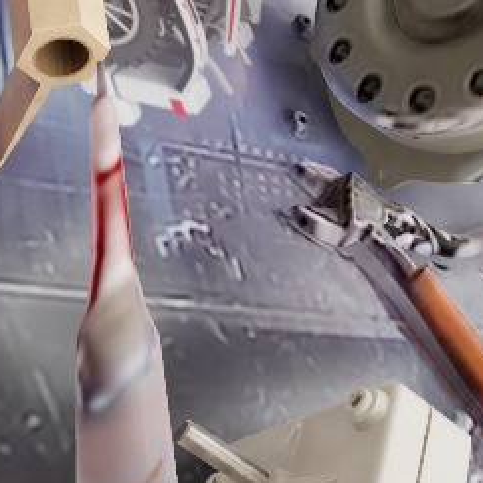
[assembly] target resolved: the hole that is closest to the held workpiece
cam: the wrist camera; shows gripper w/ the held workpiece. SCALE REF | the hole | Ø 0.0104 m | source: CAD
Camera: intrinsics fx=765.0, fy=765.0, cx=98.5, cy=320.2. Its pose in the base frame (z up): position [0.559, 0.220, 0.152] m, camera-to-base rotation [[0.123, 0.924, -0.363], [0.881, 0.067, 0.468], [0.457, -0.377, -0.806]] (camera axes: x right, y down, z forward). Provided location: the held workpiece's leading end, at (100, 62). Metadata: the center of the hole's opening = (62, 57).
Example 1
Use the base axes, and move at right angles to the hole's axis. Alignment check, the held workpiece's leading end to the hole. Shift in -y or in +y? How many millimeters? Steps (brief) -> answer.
Move right ≈ -7.1 mm, along [0.00, 0.85, 0.53]
Move away from the camera ≈ -0.4 mm, along [0.00, 0.53, -0.85]
y: -7.1 × 0.85 + -0.4 × 0.53 = -6.2 mm
Final answer: 6.2 mm -y
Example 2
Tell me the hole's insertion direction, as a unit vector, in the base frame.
[-1.00, 0.00, 0.00]
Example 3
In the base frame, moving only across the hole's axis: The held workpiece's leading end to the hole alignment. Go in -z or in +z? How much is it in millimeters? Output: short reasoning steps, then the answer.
Move right ≈ -7.1 mm, along [0.00, 0.85, 0.53]
Move away from the camera ≈ -0.4 mm, along [0.00, 0.53, -0.85]
z: -7.1 × 0.53 + -0.4 × -0.85 = -3.4 mm
Final answer: 3.4 mm -z
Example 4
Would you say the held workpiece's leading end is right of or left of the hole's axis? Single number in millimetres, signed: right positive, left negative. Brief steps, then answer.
Leading end at (100, 62), hole at (62, 57)
Gap along the axis ≈ 2.2 mm
Pushed straight in, it lands at (98, 53)
Its miss has a component of 36.6 px right
Scale that way ≈ 5.16 px/mm
Offset = 36.6 / 5.16 = 7.1 mm
Final answer: 7.1
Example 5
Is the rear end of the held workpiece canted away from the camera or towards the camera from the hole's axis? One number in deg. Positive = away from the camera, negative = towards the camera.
-4
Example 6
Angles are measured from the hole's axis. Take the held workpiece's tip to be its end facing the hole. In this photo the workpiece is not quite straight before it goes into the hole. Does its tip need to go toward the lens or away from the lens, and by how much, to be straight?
Toward the lens, 4°
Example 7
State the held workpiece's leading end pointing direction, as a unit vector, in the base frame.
[-0.99, 0.10, -0.03]
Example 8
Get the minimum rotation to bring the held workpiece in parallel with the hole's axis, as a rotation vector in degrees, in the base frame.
[0, 2, 6]
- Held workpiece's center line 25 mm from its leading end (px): (107, 168)
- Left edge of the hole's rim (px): (35, 61)
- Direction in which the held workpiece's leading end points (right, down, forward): [-0.05, -0.90, 0.43]
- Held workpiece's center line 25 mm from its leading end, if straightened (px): (117, 173)
